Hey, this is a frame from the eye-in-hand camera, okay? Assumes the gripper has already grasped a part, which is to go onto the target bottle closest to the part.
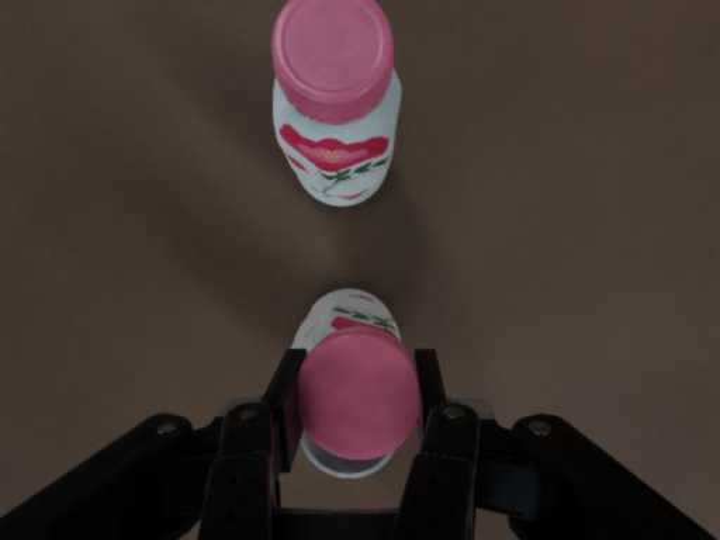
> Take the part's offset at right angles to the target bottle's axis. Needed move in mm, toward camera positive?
-14.6 mm
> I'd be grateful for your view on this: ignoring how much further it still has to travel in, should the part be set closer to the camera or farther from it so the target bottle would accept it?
farther
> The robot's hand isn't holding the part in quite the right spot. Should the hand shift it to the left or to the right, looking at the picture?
It should shift it to the left.
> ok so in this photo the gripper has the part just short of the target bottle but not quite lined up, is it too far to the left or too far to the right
too far to the right
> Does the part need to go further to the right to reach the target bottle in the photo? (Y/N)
N
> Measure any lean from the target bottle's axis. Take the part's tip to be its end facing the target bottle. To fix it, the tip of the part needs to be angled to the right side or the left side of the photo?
It needs to be angled to the left side.
